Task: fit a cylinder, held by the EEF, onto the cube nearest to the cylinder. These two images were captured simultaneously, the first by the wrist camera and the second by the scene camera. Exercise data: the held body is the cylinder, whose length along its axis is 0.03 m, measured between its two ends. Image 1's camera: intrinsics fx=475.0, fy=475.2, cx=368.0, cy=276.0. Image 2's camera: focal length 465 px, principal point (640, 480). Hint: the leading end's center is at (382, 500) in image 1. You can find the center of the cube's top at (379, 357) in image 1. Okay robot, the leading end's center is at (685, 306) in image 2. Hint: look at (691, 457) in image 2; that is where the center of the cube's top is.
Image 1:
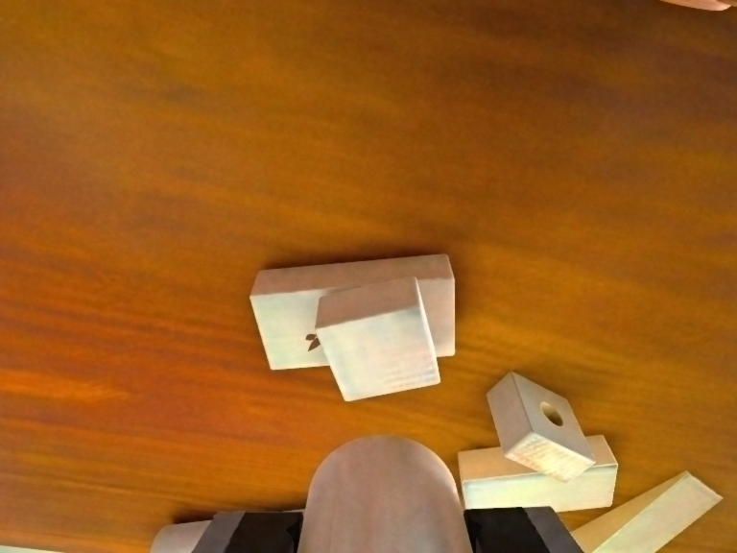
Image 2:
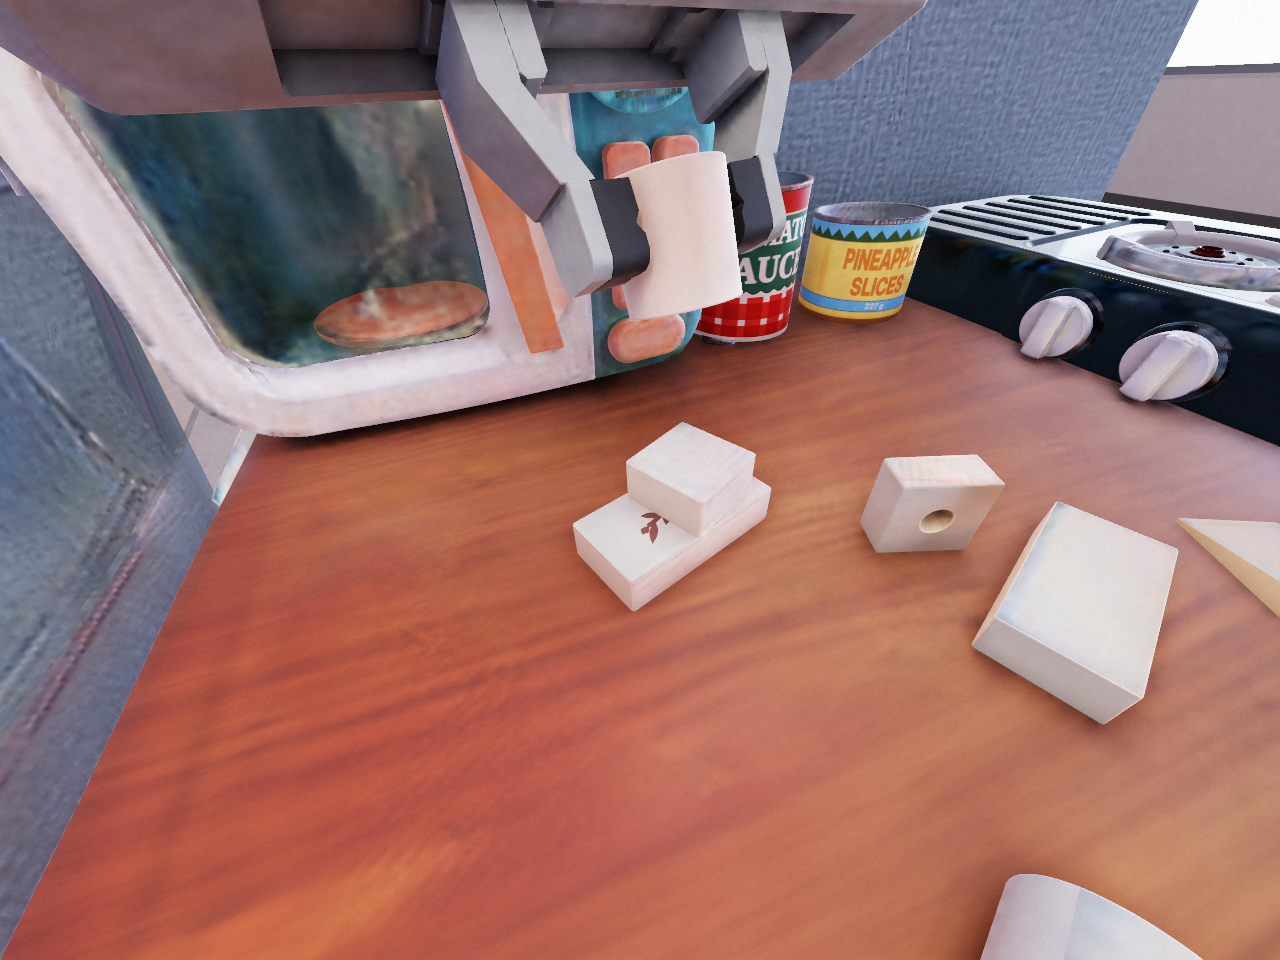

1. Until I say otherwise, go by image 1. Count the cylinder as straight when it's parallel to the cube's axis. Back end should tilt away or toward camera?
away
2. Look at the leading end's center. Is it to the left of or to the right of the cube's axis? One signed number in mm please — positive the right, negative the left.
0
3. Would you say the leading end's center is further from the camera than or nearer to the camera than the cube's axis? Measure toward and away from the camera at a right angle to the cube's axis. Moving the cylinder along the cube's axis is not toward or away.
Nearer
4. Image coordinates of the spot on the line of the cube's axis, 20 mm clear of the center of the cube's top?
(381, 413)
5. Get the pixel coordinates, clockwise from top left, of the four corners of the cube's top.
(312, 328), (420, 304), (441, 384), (344, 403)
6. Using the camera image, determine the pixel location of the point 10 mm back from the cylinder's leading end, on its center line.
(383, 539)
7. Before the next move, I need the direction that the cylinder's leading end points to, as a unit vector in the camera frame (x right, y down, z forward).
[0.01, -0.23, 0.97]
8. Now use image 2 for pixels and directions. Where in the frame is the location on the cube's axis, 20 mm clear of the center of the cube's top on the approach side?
(693, 401)
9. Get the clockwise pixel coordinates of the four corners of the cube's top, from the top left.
(623, 461), (682, 420), (757, 453), (702, 503)
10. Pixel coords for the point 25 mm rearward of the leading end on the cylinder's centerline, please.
(665, 195)
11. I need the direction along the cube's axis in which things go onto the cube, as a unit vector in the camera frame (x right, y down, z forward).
[0.03, 0.76, 0.65]
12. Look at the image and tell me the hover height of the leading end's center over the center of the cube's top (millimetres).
46 mm
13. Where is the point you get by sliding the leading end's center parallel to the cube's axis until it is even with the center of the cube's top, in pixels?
(680, 450)
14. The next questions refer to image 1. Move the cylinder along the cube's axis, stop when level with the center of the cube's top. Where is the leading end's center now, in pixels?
(378, 345)
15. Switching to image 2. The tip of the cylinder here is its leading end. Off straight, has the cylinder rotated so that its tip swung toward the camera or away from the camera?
Toward the camera
